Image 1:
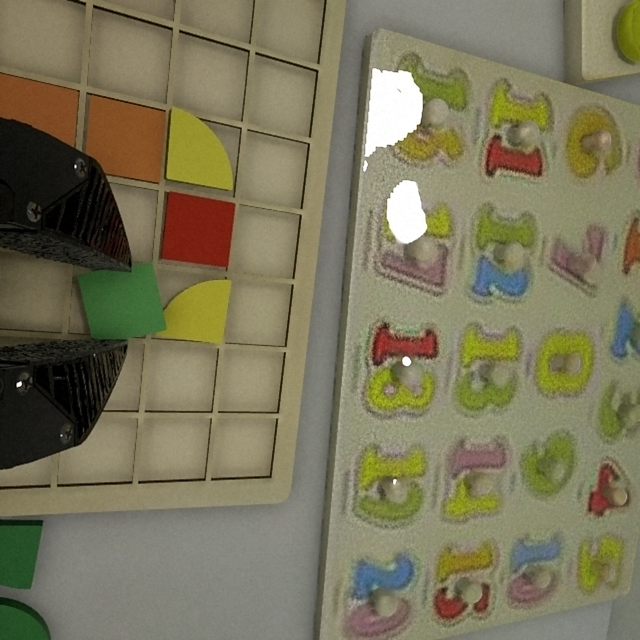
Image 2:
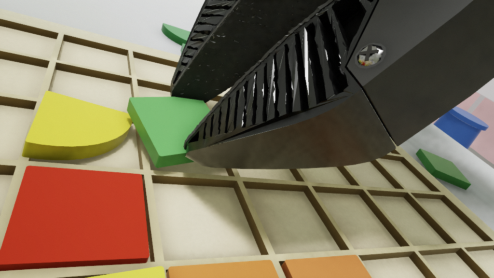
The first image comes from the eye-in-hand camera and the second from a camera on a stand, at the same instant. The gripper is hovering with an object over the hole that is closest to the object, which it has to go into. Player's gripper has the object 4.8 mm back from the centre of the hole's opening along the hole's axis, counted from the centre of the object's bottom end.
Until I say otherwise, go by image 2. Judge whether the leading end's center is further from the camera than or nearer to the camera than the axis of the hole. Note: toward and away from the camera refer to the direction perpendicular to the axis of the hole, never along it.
Nearer

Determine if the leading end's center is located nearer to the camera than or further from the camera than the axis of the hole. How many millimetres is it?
Nearer, 1.3 mm

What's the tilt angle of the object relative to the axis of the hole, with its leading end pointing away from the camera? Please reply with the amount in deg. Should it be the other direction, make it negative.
7

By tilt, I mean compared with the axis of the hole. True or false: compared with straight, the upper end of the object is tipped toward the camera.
True

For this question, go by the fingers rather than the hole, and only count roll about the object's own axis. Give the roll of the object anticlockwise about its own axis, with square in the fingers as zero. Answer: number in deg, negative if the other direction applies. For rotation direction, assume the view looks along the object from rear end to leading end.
15

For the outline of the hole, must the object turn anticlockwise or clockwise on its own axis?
Clockwise

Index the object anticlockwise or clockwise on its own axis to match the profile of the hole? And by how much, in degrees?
Clockwise, 17°

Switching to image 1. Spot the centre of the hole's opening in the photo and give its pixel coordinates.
(110, 300)

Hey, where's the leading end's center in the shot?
(122, 303)

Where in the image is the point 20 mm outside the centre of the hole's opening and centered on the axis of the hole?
(111, 306)

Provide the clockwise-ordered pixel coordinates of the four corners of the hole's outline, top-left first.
(73, 259), (152, 267), (145, 339), (67, 334)

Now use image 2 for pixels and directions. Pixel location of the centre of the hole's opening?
(187, 146)

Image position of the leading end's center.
(179, 132)

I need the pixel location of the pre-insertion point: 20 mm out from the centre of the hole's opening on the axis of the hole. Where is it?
(205, 96)

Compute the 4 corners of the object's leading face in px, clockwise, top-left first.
(126, 109), (196, 106), (230, 155), (155, 168)

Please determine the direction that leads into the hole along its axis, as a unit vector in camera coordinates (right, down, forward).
[-0.38, 0.79, 0.48]

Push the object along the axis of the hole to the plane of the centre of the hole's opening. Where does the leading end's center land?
(175, 144)

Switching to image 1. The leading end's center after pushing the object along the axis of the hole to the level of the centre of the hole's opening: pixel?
(122, 301)
